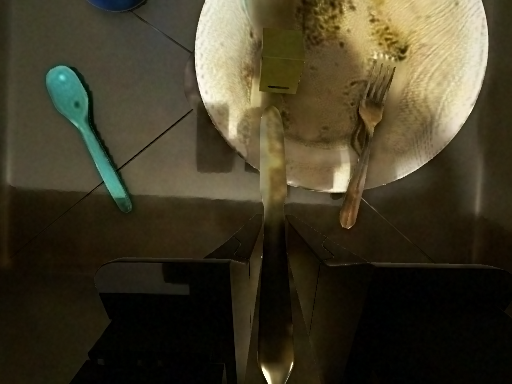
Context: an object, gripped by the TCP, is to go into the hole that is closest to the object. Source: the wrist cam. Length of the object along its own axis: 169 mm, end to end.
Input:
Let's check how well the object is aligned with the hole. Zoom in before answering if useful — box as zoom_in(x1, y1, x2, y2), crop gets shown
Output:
zoom_in(220, 40, 350, 170)
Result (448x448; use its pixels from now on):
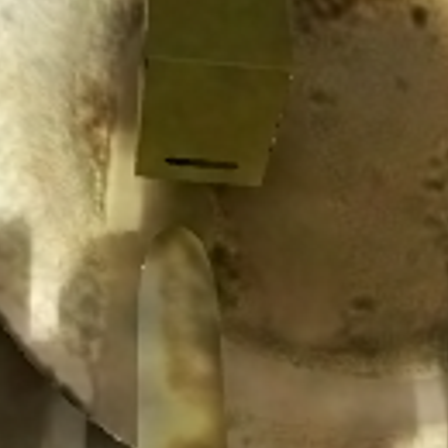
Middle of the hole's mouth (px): (201, 163)
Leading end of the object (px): (176, 226)
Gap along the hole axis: 23.8 mm
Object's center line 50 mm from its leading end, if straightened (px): (177, 402)
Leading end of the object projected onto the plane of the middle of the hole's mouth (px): (176, 159)
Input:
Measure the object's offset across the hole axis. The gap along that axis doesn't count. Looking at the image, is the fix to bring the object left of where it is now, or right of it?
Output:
The fix is to bring it right.
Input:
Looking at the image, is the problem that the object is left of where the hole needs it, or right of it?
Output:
It's left of it.
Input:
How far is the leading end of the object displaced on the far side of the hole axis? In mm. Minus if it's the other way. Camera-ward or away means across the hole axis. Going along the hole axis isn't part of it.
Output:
-1.8
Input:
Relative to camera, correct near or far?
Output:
Far
